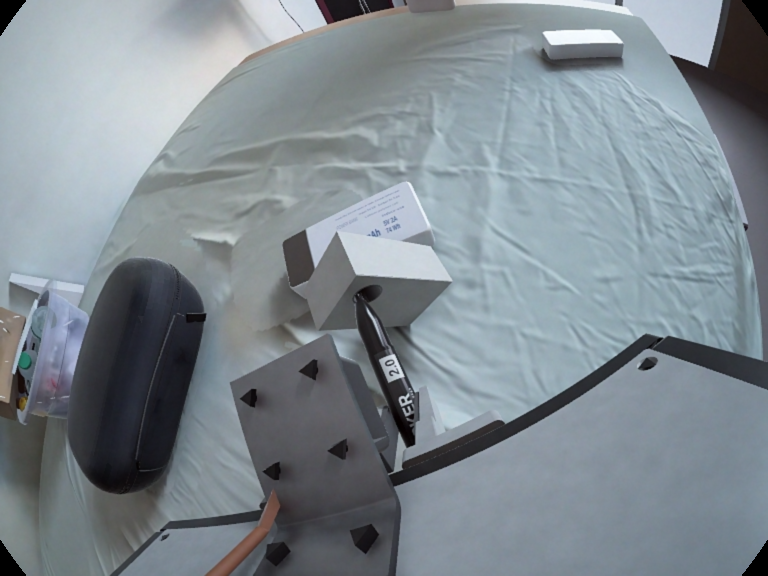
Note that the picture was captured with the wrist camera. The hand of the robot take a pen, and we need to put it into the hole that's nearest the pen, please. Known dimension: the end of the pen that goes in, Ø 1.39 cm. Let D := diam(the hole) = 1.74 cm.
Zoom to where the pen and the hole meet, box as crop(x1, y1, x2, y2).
crop(290, 240, 440, 390)
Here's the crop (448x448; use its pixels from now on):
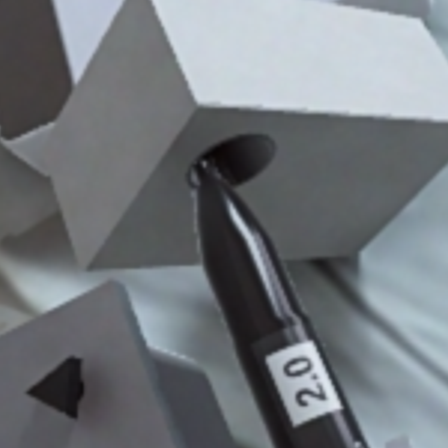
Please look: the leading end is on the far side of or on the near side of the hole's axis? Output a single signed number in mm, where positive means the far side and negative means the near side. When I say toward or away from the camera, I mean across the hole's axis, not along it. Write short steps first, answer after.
Leading end at (198, 159), hole at (231, 164)
Gap along the axis ≈ 3.0 mm
Pushed straight in, it lands at (192, 146)
Its miss has a component of 31.5 px to the near side
Scale that way ≈ 2.61 px/mm
Offset = 31.5 / 2.61 = 12.1 mm
So: -12.1
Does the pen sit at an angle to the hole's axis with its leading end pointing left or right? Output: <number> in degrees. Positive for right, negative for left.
+1
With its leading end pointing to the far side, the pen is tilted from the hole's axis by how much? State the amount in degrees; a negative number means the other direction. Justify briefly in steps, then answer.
If it were straight, the pen would be seen about 59° from end-on
It's seen about 62° from end-on
Its rear end leans 62 - 59 = 3° to the far side, so its leading end points to the near side
So: -3
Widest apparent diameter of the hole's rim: 86 px
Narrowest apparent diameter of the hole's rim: 43 px
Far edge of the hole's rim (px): (239, 183)
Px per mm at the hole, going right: 4.9
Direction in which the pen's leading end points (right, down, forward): [-0.38, -0.81, 0.45]
